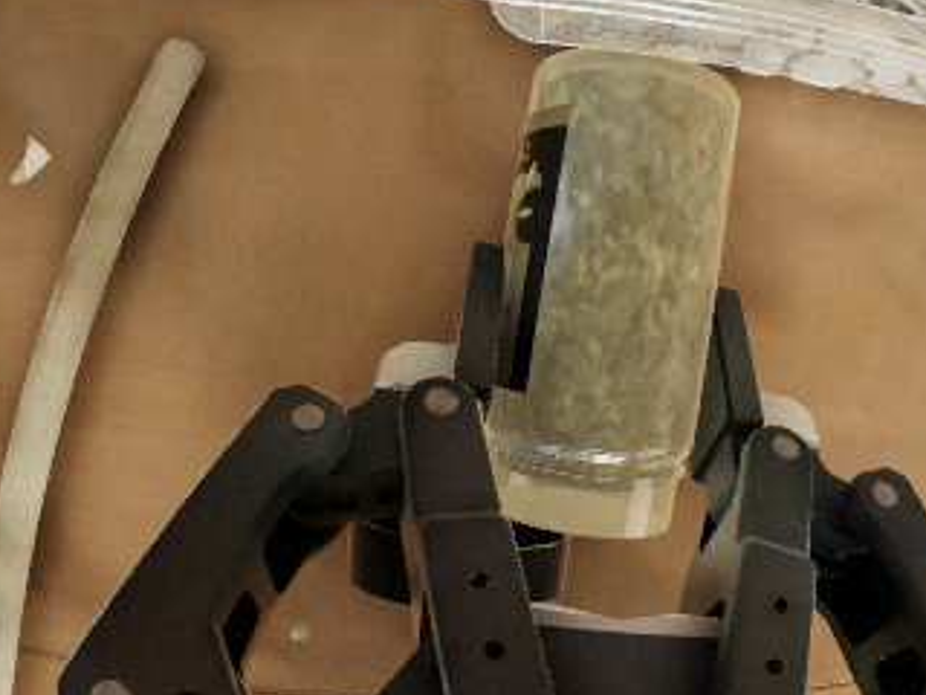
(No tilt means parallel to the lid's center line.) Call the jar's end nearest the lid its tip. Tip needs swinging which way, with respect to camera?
Toward the camera.

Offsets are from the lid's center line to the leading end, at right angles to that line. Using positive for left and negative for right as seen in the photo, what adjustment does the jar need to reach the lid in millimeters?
+22.1 mm

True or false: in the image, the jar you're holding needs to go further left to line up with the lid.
True

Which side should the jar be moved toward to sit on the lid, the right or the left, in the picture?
left
